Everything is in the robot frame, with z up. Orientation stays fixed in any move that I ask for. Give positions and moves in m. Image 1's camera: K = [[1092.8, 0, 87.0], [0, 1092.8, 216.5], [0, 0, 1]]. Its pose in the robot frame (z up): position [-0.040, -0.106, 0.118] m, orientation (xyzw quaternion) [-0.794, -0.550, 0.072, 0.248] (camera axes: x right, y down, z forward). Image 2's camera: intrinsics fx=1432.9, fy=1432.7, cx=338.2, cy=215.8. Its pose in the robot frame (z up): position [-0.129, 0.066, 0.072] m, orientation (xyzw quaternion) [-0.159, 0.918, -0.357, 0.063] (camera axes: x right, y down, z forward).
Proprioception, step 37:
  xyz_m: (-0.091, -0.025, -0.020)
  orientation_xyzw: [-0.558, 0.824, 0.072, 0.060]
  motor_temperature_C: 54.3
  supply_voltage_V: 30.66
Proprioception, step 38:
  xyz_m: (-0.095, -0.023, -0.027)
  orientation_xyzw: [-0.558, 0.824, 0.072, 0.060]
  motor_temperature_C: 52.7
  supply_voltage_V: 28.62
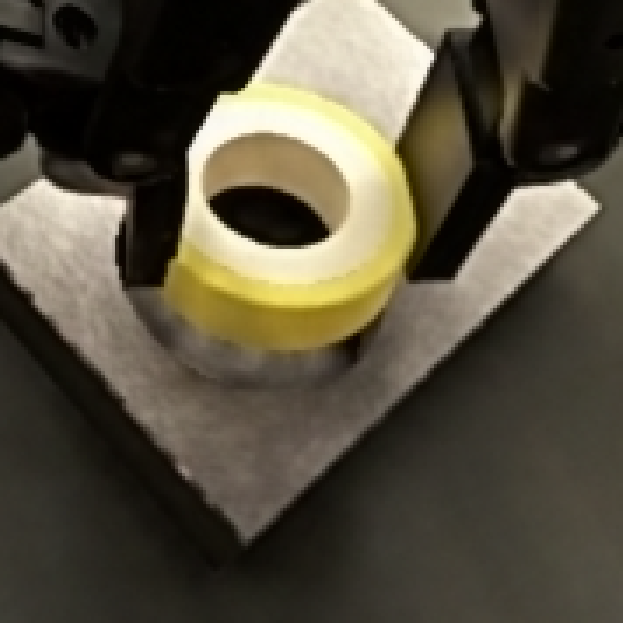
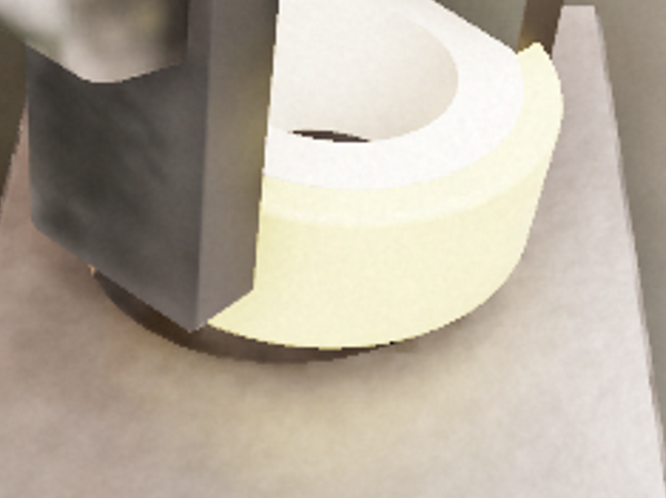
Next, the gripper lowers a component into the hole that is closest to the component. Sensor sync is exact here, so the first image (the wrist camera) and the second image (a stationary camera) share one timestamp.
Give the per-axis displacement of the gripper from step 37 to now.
(-0.004, 0.002, -0.007)
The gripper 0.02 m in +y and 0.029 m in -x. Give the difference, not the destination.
(-0.029, 0.020, 0.000)
